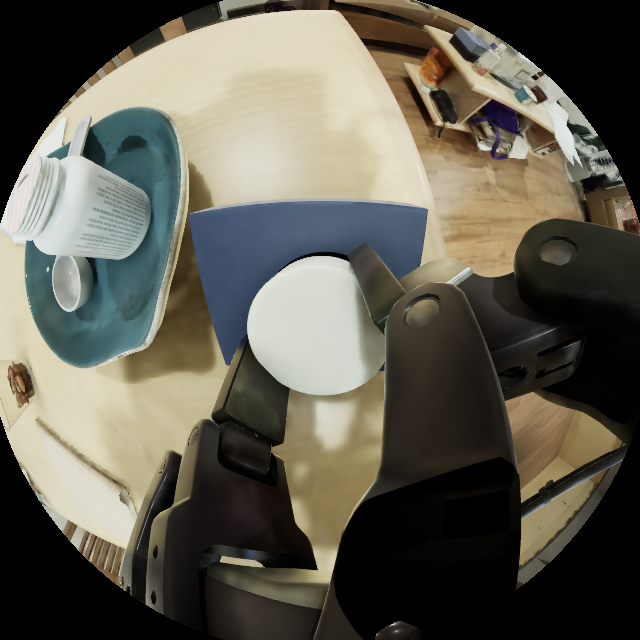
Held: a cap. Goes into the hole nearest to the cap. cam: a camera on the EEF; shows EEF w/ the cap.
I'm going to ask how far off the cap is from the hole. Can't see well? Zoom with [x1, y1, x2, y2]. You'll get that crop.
[200, 190, 420, 410]
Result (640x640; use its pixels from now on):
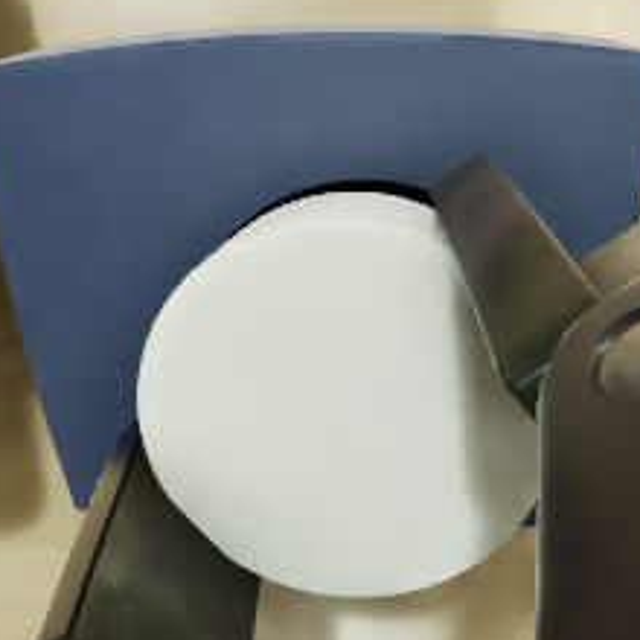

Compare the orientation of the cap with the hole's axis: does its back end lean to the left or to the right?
left

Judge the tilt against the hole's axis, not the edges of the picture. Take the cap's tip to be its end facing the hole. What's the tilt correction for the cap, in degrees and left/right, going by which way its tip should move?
4° left

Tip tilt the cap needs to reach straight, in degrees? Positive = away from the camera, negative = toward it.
-9°

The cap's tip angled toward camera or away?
away

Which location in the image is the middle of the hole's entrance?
(365, 348)

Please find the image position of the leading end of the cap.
(356, 371)

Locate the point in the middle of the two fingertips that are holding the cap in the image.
(340, 354)

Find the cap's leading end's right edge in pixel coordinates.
(534, 386)

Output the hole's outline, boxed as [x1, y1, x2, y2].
[195, 179, 537, 479]

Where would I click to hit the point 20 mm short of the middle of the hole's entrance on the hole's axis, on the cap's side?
(360, 445)

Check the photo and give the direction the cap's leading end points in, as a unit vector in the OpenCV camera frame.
[0.11, -0.40, 0.91]

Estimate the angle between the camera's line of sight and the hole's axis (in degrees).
31 degrees

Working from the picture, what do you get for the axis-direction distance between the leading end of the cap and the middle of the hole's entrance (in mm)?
6.1 mm

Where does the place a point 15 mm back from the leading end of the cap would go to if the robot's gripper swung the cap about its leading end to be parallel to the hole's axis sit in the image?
(351, 449)

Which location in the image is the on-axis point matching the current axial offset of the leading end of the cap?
(364, 373)

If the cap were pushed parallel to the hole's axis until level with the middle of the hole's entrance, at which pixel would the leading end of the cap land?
(358, 346)
